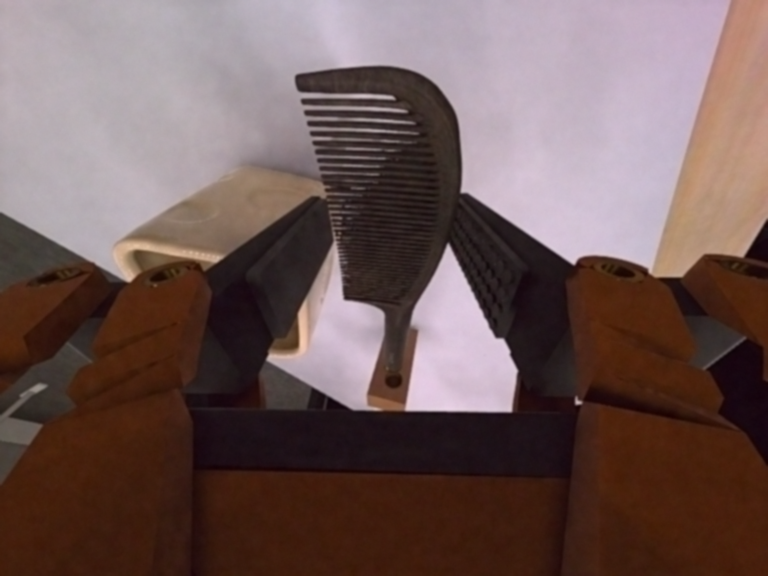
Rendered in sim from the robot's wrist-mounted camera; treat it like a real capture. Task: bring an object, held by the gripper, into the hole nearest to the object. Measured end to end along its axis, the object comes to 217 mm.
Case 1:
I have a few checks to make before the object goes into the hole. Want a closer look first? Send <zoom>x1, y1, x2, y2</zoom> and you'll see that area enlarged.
<zoom>330, 320, 430, 420</zoom>
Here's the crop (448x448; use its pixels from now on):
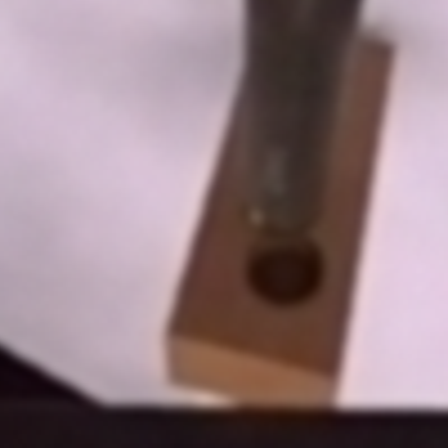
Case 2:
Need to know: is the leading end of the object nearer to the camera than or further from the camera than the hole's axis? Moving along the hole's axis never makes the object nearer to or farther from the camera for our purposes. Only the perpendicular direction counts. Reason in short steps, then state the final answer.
Leading end at (282, 200), hole at (284, 266)
Gap along the axis ≈ 25.9 mm
Pushed straight in, it lands at (278, 254)
Its miss has a component of 11.6 px further from the camera
Scale that way ≈ 4.01 px/mm
Offset = 11.6 / 4.01 = 2.9 mm
Answer: further
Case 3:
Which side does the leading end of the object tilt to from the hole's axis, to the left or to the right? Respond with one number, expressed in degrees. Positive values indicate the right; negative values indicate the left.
-1
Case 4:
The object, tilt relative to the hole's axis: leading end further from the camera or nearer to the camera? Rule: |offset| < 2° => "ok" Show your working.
If it were straight, the object would be seen about 28° from end-on
It's seen about 21° from end-on
Its back end leans 28 - 21 = 7° nearer to the camera, so its leading end points further from the camera
Answer: further
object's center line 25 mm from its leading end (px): (287, 155)
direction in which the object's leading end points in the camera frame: [-0.01, 0.64, 0.77]
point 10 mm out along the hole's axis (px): (285, 246)
